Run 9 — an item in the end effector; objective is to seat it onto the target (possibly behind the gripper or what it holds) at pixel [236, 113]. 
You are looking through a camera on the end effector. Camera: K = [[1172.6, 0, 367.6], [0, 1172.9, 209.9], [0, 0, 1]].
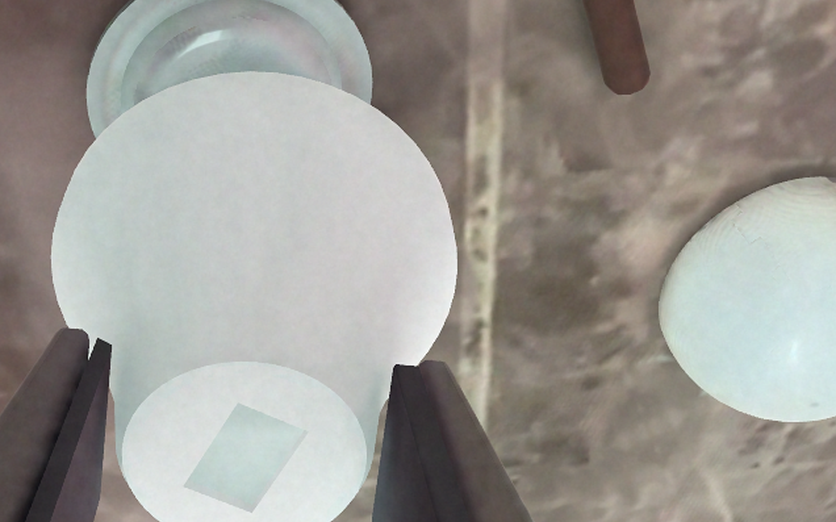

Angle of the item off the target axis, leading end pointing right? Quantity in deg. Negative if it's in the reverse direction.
8
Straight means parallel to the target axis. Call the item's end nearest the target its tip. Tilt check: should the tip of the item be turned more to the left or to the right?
left
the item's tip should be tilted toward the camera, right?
yes
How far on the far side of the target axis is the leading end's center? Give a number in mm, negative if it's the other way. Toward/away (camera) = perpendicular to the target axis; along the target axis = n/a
0.6
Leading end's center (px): [258, 246]
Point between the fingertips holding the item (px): [247, 431]
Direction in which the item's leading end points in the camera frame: [-0.05, -0.50, 0.87]
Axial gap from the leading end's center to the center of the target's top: 36.6 mm
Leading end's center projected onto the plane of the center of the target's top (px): [231, 117]
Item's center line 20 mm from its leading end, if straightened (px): [276, 335]
